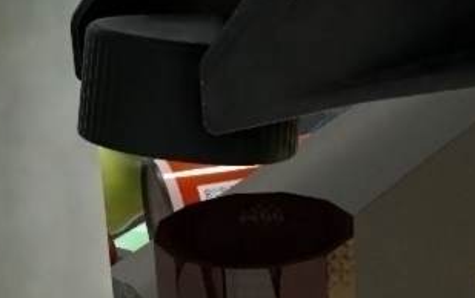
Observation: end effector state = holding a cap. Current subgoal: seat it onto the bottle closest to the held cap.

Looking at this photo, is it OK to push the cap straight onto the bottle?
No. Tilt the cap's top 9.0° to the left and 6.5° toward the viewer, pivoting on its bottom. Shift the cap 10.8 mm to the right and 14.7 mm toward the viewer. Then slide it straight on.
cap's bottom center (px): [185, 143]
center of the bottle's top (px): [254, 228]
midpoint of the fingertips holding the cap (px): [139, 71]
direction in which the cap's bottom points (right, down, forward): [-0.09, 0.96, 0.26]

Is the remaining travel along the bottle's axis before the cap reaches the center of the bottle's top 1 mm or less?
no
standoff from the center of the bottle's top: 10.7 mm
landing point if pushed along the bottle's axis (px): [189, 200]
